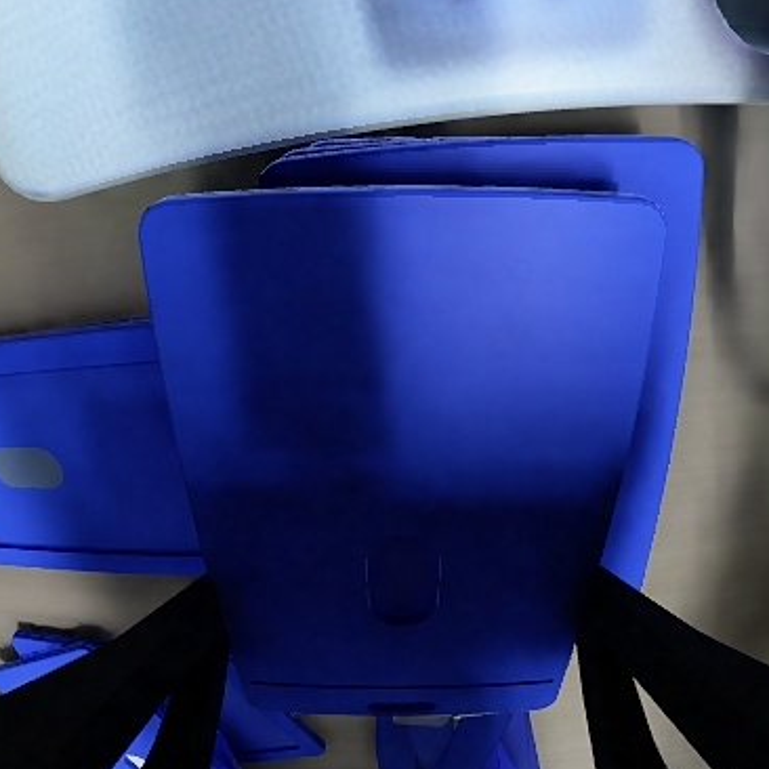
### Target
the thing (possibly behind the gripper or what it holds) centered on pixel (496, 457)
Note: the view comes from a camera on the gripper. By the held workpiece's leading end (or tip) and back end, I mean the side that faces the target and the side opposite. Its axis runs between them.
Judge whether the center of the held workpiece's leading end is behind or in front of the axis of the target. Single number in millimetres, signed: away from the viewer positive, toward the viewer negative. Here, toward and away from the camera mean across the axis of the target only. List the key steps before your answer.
Leading end at (403, 524), target at (496, 457)
Gap along the axis ≈ 12.7 mm
Pushed straight on, it lands at (403, 477)
Its miss has a component of 10.3 px away from the viewer
Scale that way ≈ 4.38 px/mm
Offset = 10.3 / 4.38 = 2.4 mm
Answer: 2.4

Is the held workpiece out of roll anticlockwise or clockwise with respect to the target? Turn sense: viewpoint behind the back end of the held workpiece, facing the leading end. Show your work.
Across its leading end, its midline runs from (202, 520) to (602, 518)
Matched to the target, that would run from (206, 533) to (605, 504)
So it's rolled about 5° clockwise
Answer: Clockwise

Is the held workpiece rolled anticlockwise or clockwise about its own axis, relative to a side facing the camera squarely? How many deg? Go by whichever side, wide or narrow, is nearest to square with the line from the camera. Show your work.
Across its leading end, its midline runs from (202, 520) to (602, 518)
Square to the camera, that would run from (203, 523) to (603, 515)
So it's rolled about 1° clockwise
Answer: 1° clockwise

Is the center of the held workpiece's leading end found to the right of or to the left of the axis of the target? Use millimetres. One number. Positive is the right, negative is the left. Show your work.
Leading end at (403, 524), target at (496, 457)
Gap along the axis ≈ 12.7 mm
Pushed straight on, it lands at (403, 477)
Its miss has a component of 95.2 px to the left
Scale that way ≈ 5.51 px/mm
Offset = 95.2 / 5.51 = 17.3 mm
Answer: -17.3

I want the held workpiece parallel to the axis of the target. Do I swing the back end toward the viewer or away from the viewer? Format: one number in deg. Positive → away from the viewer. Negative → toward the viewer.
1

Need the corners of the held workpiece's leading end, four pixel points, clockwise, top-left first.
(144, 196), (660, 195), (550, 694), (251, 696)

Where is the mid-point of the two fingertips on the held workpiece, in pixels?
(402, 599)

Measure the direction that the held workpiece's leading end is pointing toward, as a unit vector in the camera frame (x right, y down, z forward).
[0.01, -0.47, 0.88]

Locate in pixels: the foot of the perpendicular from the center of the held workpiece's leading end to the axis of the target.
(506, 502)

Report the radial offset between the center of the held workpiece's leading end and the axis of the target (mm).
17.4
